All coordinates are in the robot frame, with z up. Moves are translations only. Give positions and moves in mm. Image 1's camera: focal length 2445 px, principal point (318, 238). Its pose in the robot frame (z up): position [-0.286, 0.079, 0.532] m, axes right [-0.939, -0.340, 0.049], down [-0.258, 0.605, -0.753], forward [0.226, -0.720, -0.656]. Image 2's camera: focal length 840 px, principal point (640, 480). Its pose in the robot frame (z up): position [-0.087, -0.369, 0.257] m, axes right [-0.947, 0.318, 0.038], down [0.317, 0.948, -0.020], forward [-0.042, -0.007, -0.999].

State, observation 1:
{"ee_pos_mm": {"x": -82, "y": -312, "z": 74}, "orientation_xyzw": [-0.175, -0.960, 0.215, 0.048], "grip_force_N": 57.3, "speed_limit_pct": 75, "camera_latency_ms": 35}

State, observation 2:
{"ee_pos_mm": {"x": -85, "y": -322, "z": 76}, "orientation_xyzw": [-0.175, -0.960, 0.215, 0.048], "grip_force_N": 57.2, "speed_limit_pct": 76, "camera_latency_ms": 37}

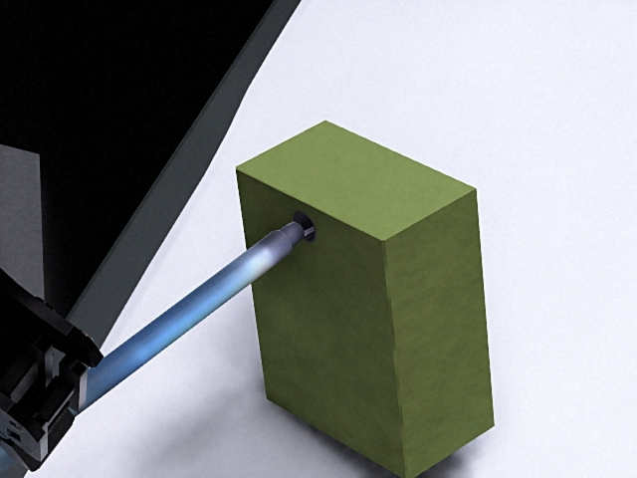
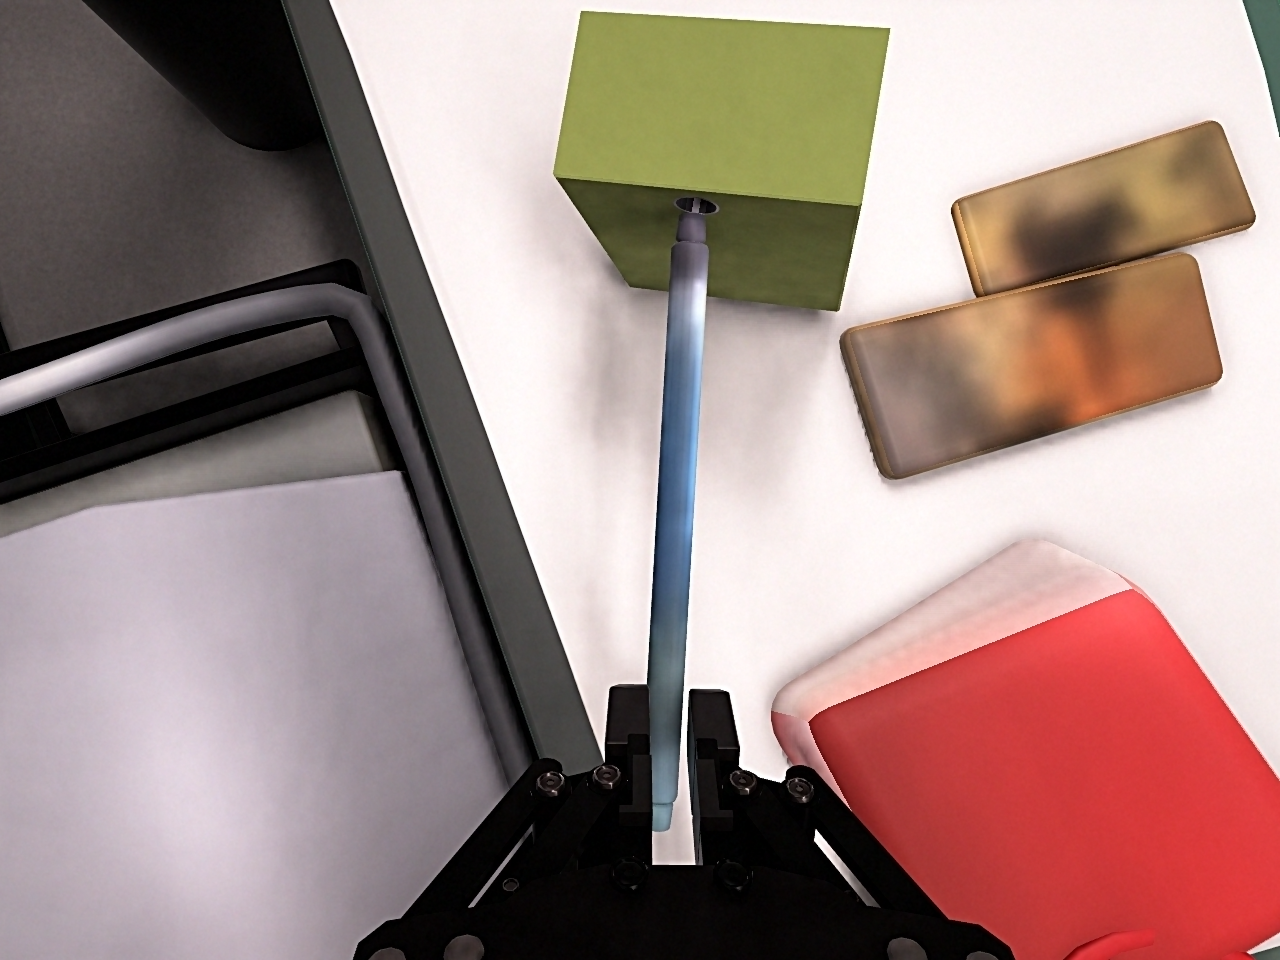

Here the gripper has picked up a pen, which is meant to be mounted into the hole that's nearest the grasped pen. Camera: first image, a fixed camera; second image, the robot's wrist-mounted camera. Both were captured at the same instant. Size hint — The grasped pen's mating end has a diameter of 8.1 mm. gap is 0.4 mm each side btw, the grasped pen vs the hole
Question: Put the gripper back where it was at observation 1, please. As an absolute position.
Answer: {"x": -82, "y": -312, "z": 74}

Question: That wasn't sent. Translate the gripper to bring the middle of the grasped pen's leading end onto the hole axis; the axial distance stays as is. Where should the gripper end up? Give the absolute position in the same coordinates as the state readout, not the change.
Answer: {"x": -85, "y": -322, "z": 76}

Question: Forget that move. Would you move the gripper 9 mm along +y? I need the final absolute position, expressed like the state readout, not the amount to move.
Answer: {"x": -85, "y": -313, "z": 76}

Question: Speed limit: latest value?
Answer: 76%
